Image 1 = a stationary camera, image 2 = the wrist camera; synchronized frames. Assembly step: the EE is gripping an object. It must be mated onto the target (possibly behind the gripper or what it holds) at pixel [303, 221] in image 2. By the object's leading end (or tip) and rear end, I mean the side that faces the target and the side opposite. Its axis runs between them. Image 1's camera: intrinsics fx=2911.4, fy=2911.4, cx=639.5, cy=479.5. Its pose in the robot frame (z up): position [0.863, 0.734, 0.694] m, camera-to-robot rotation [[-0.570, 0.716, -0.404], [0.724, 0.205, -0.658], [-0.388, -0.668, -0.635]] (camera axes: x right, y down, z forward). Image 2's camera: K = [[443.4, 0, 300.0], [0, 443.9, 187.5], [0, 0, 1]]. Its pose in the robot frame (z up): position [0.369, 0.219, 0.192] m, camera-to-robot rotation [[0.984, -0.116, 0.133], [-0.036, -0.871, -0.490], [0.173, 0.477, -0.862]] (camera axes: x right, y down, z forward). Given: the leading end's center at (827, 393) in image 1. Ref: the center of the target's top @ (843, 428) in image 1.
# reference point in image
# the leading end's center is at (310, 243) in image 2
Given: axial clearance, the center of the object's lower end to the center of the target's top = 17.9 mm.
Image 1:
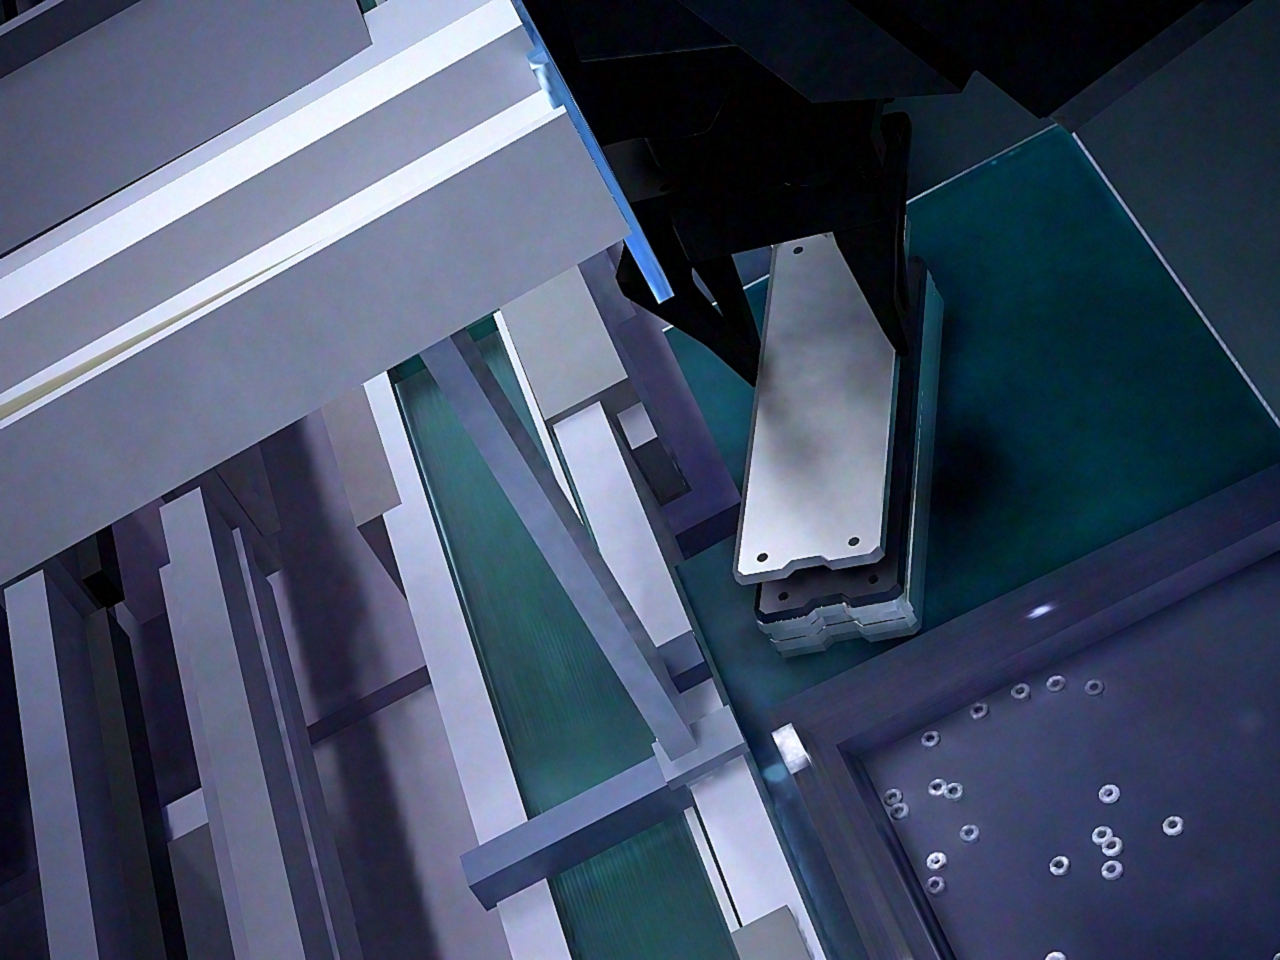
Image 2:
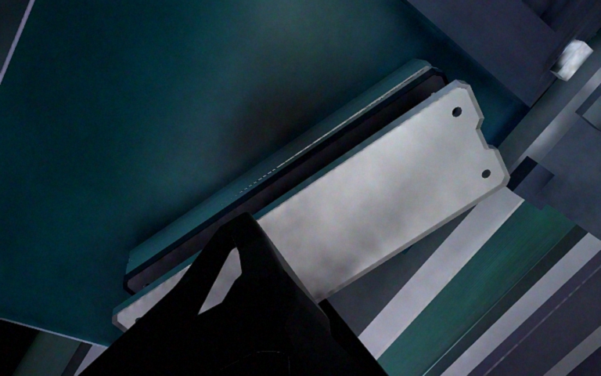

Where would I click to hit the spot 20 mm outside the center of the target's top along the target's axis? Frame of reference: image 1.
(823, 389)
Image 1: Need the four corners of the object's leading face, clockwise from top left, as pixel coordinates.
(777, 246), (911, 218), (884, 561), (735, 586)
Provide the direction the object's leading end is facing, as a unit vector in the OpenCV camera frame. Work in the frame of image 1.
[0.37, 0.66, 0.66]
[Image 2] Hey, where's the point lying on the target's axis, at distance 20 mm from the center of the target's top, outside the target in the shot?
(311, 248)
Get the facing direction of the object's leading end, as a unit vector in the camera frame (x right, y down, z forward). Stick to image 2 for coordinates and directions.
[-0.18, -0.45, 0.87]
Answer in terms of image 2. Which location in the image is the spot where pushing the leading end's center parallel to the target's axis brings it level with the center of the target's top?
(302, 220)
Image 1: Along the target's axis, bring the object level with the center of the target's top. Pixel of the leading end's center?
(845, 428)
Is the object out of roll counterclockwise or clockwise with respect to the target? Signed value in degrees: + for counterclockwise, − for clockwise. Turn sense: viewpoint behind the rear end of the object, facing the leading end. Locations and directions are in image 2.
0
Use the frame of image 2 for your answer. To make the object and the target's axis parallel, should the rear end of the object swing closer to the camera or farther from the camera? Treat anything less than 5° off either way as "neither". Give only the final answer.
neither
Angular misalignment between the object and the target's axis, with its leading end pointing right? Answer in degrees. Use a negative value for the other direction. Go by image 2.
-1
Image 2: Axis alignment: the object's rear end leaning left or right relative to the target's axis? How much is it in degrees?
right, 1°
